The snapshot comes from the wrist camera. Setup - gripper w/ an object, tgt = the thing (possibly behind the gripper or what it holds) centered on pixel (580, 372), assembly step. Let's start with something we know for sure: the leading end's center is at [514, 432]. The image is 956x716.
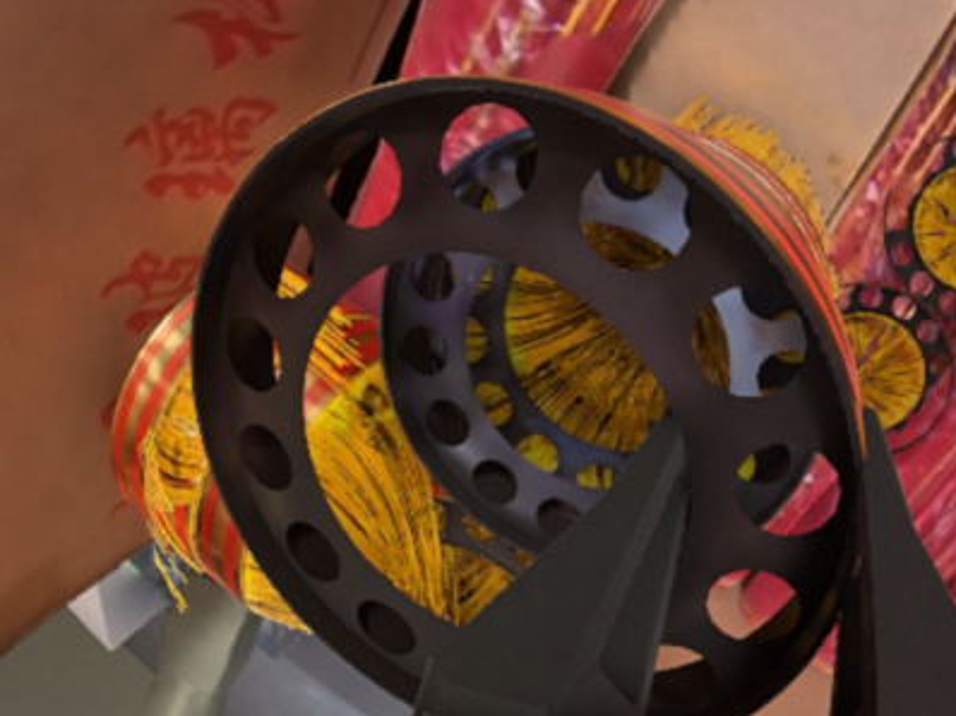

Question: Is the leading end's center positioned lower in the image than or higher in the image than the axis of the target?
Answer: higher
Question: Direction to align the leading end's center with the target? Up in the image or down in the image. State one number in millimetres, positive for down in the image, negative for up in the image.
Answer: 5.4
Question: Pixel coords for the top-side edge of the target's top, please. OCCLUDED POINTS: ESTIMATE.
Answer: [574, 118]
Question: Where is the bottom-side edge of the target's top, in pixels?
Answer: [590, 574]
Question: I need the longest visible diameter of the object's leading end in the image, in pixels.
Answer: 639
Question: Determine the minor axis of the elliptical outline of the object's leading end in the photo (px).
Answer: 546
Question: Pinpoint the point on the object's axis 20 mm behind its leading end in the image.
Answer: [477, 469]
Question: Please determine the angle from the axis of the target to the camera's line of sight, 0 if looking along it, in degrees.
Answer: 28
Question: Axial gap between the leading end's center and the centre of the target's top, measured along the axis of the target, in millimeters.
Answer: 62.2 mm
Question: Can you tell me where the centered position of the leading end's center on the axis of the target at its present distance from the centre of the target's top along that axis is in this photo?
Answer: [498, 450]
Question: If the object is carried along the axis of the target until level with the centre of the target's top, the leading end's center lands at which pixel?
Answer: [594, 357]
